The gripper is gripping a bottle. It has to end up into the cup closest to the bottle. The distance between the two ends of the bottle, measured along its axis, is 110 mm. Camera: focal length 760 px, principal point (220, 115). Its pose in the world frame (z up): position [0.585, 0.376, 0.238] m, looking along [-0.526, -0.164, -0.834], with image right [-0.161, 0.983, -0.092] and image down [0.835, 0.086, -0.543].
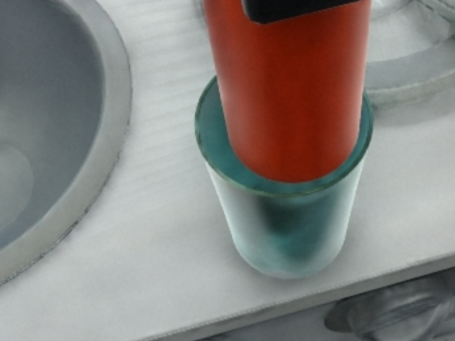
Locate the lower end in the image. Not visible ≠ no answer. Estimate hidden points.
(292, 126)

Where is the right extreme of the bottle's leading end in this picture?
(358, 124)

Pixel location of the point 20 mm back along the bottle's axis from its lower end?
(290, 82)

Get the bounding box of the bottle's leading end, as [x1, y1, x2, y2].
[228, 74, 358, 184]

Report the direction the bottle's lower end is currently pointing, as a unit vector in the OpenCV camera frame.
[0.10, 0.54, 0.83]

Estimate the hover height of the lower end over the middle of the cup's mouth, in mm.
1

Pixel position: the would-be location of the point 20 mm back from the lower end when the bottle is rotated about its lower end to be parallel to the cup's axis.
(291, 82)

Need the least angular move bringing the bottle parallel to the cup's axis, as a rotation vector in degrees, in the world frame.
[-1, 0, 0]

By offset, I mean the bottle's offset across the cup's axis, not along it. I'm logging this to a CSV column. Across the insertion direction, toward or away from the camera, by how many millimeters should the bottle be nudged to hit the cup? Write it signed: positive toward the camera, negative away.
-4

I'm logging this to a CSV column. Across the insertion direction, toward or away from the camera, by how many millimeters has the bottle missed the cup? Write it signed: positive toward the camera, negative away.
4

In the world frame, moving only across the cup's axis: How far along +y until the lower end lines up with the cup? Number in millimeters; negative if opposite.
-3

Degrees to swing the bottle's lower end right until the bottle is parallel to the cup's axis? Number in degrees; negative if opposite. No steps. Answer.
-1

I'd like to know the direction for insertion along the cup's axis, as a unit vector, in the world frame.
[0.00, 0.00, -1.00]
